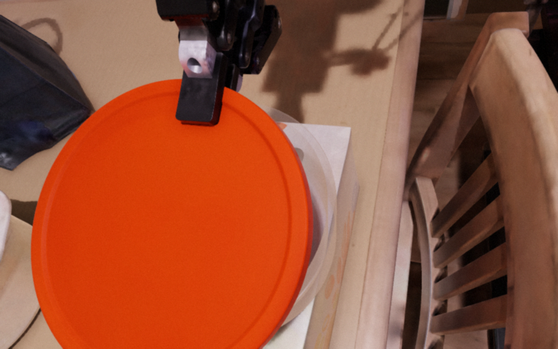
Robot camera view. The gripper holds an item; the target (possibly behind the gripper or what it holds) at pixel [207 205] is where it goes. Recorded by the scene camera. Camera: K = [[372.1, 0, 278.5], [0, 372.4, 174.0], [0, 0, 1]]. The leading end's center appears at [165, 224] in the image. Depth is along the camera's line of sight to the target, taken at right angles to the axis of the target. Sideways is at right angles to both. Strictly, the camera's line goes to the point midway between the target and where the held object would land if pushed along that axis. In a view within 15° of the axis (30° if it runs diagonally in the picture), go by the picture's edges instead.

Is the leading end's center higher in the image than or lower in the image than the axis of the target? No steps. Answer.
Lower

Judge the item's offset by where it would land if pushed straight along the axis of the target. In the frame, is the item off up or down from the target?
down

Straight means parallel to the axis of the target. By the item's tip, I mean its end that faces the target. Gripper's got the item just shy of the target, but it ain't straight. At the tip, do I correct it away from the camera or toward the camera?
Toward

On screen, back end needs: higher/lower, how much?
Higher, 12°

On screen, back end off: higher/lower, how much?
Lower, 12°
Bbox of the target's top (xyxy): [93, 101, 334, 345]
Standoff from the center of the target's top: 20 mm
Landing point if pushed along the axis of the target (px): [183, 236]
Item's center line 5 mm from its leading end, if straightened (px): [160, 221]
